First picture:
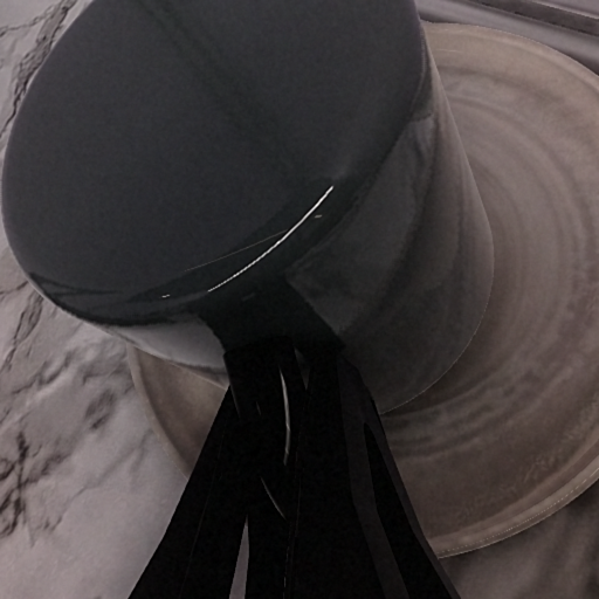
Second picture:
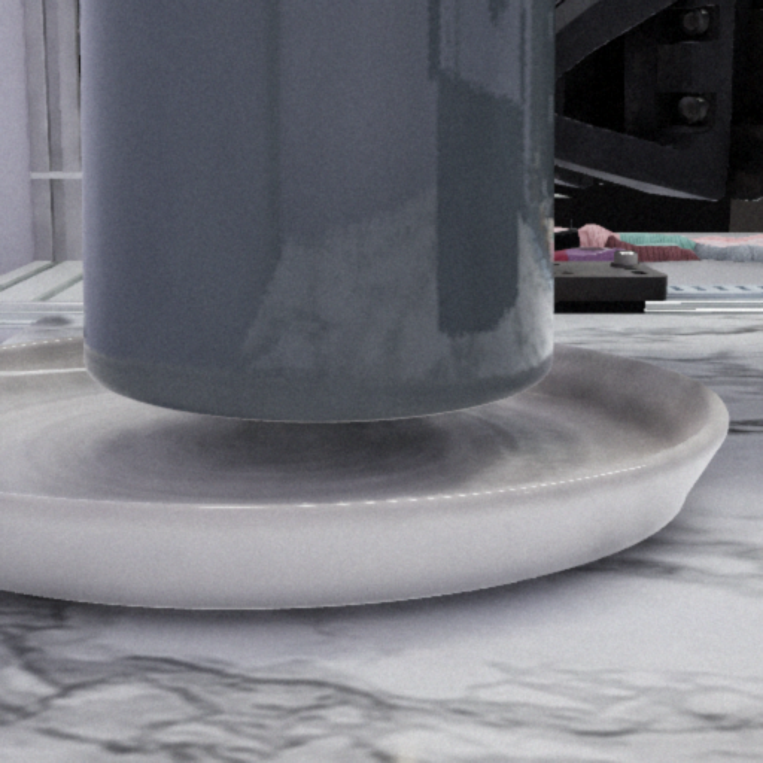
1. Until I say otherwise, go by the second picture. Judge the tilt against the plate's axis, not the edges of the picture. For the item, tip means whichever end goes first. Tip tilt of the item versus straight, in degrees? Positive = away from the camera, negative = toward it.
+4.1°

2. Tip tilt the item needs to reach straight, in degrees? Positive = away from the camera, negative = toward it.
-4.1°

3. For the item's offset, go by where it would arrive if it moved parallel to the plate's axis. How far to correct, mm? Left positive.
10 mm
